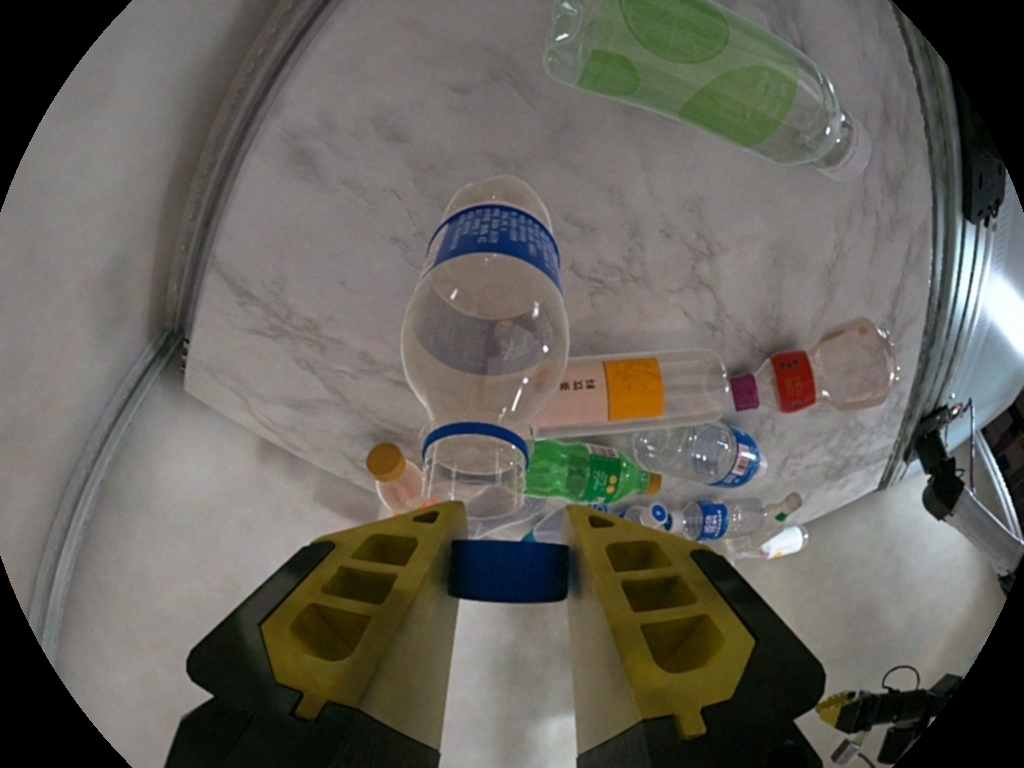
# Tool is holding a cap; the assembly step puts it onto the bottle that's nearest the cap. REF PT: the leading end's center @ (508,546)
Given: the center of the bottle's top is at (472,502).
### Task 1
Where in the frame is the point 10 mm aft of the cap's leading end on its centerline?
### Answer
(506,588)
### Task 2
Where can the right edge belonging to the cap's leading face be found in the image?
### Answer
(568,547)
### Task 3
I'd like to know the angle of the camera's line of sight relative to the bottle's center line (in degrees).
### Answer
68
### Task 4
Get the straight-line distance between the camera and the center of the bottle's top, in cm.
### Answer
9.2 cm
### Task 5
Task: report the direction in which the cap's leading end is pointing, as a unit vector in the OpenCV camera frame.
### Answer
[0.04, -0.87, 0.50]
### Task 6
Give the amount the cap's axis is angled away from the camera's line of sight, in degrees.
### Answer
85
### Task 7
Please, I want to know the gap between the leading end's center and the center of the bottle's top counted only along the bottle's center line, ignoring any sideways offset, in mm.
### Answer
11.0
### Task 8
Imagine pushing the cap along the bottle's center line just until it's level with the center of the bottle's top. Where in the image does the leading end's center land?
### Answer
(509,503)
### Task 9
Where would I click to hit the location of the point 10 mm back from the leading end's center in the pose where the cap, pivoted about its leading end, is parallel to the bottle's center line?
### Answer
(506,588)
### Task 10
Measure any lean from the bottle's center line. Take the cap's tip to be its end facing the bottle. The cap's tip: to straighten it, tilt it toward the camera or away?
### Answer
Away, by 11°.
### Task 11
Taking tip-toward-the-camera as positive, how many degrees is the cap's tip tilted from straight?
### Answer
11 degrees
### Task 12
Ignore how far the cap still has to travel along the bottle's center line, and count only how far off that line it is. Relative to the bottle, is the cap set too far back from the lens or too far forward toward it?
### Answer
Too far forward toward the lens, 1.2 mm.
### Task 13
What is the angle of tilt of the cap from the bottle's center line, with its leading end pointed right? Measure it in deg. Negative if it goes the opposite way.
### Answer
0
